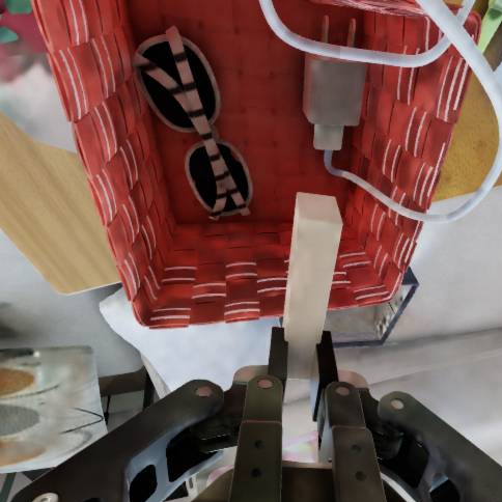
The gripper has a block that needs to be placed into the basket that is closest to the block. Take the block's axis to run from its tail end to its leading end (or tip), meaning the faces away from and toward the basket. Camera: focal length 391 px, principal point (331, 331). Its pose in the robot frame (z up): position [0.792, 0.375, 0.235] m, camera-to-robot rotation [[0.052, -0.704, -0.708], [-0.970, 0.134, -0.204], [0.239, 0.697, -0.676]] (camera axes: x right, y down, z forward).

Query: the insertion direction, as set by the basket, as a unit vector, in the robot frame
[0.00, 0.00, -1.00]
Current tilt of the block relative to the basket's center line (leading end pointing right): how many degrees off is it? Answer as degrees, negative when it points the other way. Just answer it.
6
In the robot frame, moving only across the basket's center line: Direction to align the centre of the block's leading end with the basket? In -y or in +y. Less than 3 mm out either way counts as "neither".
+y
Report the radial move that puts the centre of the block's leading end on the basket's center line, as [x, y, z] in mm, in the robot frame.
[31.8, 6.9, 0.0]
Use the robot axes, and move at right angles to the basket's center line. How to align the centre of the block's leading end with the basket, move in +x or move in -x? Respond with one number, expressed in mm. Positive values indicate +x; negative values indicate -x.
32
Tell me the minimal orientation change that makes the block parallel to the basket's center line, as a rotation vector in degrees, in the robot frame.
[8, -6, 0]
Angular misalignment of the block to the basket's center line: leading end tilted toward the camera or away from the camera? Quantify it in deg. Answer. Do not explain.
away, 8 degrees
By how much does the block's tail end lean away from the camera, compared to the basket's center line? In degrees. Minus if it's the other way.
-8
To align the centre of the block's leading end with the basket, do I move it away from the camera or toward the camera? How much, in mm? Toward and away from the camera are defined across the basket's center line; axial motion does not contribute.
toward, 33 mm
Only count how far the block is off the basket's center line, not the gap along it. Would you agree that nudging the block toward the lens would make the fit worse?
No
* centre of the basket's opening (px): (279, 190)
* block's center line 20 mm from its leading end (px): (306, 305)
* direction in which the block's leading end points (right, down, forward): [-0.10, -0.63, 0.77]
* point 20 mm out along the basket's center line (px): (287, 214)
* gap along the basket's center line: 19 mm
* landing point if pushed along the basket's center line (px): (296, 254)
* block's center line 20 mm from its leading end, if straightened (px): (314, 309)
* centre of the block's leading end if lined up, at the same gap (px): (286, 213)
